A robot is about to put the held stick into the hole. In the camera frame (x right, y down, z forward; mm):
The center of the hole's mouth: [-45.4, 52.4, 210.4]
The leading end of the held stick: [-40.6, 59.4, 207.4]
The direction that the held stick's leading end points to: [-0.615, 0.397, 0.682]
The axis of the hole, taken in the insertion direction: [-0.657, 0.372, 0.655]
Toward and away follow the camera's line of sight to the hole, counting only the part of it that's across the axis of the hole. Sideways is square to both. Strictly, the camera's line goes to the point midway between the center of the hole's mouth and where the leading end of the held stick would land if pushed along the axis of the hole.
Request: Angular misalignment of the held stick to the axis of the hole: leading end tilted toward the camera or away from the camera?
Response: away
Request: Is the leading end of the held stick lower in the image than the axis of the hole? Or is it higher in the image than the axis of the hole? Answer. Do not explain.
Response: lower
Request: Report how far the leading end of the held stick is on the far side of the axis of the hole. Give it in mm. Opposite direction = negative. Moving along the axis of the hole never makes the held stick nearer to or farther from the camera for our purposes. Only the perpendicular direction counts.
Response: 0.2
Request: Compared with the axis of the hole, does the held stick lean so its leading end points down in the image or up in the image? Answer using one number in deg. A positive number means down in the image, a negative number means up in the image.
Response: 1.9
